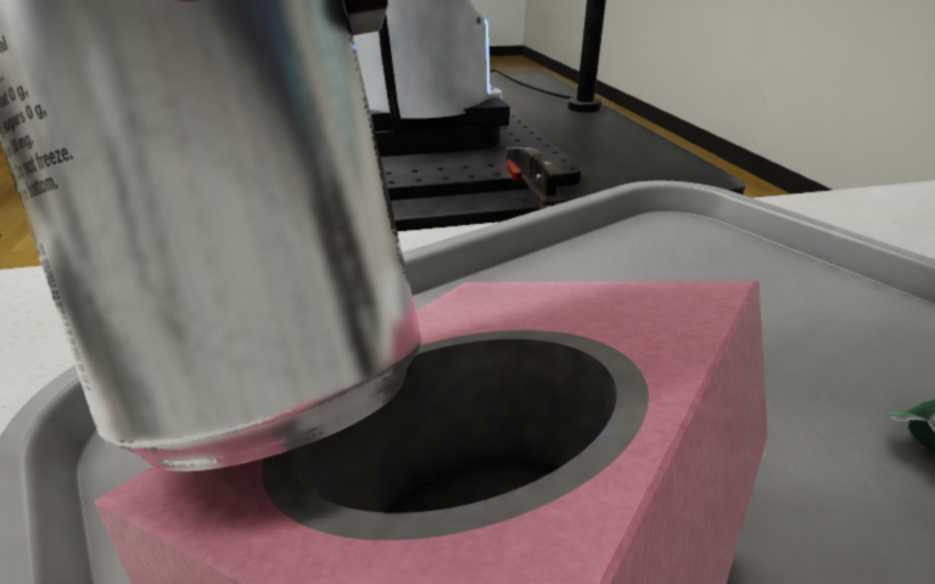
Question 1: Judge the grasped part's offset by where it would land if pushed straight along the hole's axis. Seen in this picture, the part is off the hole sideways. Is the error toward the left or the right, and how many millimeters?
Toward the left, 30.7 mm

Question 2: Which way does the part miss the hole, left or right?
left

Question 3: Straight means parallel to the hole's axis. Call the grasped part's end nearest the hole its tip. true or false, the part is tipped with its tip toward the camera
true

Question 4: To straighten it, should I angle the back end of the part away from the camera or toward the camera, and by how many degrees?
Toward the camera, 7 degrees

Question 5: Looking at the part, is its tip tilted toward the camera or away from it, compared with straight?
toward
